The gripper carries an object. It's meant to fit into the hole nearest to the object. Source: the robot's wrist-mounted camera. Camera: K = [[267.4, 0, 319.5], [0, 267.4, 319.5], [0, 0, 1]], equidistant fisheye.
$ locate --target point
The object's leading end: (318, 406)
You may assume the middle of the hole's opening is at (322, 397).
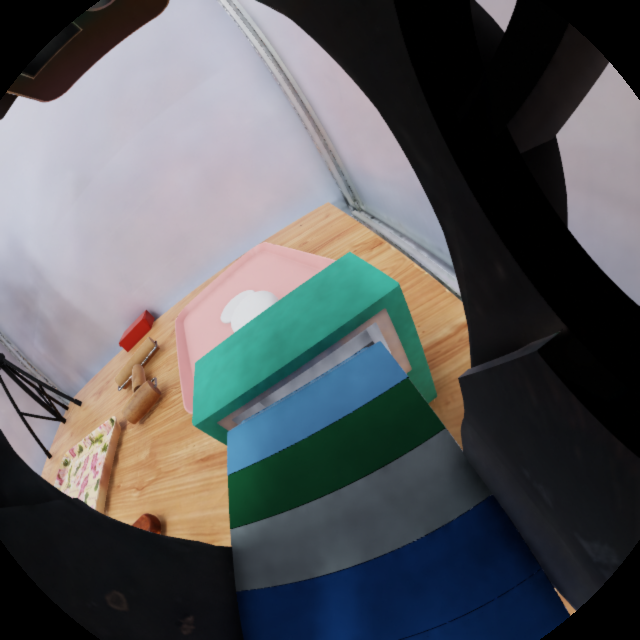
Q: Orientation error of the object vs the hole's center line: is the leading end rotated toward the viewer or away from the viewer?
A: Away

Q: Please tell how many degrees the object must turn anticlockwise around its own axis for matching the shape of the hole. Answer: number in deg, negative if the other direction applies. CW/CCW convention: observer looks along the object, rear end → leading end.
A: 0

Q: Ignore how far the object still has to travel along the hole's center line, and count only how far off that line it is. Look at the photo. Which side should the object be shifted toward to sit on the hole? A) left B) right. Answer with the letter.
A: B

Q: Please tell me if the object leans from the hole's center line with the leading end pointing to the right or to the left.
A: Right

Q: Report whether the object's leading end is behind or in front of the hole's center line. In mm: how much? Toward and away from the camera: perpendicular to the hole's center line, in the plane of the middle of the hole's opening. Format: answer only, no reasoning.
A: 3.6 mm in front

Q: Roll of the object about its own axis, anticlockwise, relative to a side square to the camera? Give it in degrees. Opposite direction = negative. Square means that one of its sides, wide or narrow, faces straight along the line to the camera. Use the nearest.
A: 19
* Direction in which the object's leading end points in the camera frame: [-0.23, -0.45, 0.86]
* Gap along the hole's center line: 6.3 mm
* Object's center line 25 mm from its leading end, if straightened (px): (343, 458)
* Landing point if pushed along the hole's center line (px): (313, 395)
